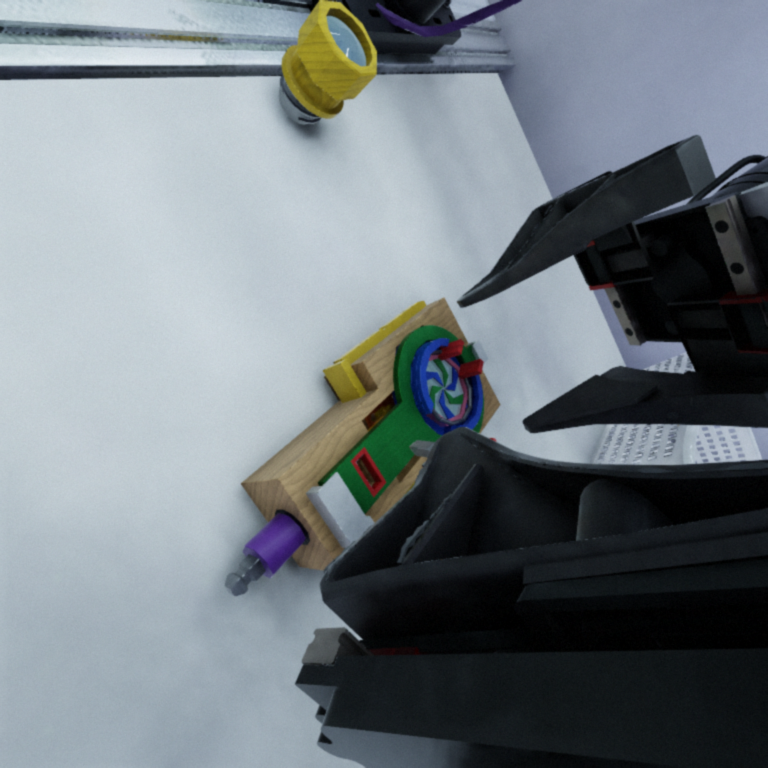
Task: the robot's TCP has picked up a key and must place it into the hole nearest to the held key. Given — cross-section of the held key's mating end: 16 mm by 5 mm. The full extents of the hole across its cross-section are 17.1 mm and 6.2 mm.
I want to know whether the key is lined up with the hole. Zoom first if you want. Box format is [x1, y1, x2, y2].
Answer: [340, 420, 470, 550]
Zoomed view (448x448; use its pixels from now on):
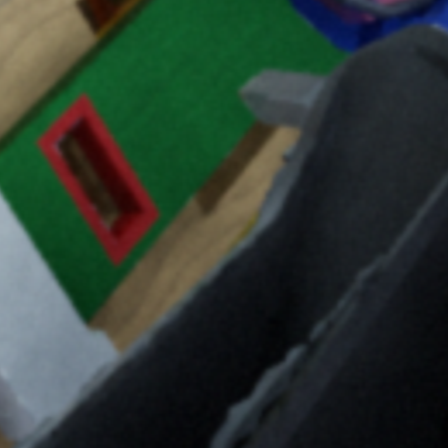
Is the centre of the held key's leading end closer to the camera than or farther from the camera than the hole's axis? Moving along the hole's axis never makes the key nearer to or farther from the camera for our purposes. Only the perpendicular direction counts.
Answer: closer
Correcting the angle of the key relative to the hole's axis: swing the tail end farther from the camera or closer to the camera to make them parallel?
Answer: farther
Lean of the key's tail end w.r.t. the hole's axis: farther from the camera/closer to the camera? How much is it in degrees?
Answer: closer, 14°
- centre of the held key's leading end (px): x=269, y=126
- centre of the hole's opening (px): x=100, y=179
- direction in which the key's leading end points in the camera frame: [-0.49, 0.05, 0.87]
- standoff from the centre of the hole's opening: 37.2 mm
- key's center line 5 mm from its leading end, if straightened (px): x=298, y=122
